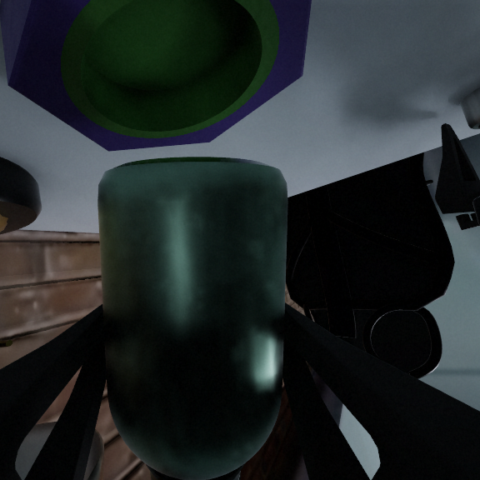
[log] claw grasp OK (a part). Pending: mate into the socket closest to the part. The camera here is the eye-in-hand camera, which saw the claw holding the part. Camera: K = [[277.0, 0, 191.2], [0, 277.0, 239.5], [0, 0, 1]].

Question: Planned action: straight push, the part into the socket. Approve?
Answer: No. Swing the part's back end 12° to the right and 15° nearer to the camera, pivoting on its leading end. Move the part 3.1 mm further from the camera. Then push it straight in.
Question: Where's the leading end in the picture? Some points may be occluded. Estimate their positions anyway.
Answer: [192, 169]
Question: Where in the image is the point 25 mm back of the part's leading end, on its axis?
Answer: [193, 238]
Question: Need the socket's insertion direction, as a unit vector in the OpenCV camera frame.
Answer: [-0.20, -0.97, 0.15]
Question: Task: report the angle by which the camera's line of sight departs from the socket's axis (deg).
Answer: 52
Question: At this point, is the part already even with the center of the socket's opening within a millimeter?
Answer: No
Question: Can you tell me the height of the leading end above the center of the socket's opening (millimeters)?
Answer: 38.5
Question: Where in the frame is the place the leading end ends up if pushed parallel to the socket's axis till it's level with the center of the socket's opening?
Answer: [171, 76]
